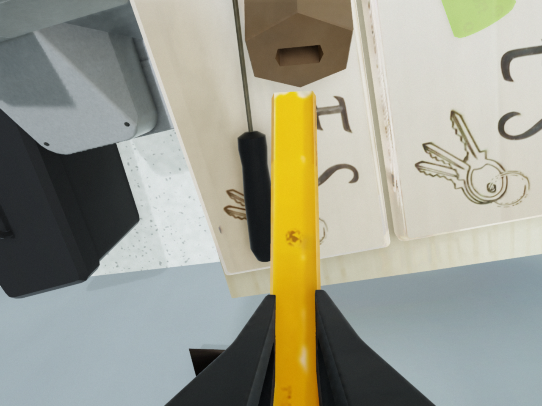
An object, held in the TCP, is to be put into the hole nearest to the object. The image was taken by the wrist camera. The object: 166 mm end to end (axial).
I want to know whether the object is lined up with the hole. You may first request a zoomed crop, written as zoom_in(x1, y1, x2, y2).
zoom_in(110, 0, 440, 330)
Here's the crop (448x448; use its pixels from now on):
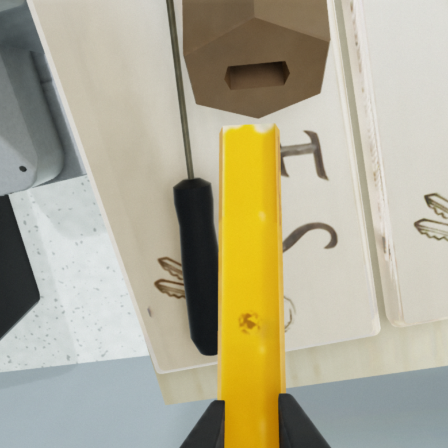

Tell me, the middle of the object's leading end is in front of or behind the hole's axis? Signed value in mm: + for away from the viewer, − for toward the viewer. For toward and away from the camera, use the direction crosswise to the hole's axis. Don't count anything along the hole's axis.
-10.7

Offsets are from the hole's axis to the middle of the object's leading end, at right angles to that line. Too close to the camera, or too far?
Too close.
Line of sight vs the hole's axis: 54°
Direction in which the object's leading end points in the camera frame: [0.01, -0.98, 0.21]
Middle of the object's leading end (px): [249, 132]

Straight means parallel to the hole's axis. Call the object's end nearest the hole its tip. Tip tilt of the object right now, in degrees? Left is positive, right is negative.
-2°

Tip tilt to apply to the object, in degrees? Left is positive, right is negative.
+2°
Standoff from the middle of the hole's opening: 25.6 mm

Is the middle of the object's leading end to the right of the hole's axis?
No

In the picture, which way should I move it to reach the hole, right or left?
right
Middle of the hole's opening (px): [256, 76]
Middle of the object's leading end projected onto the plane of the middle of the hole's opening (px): [245, 53]
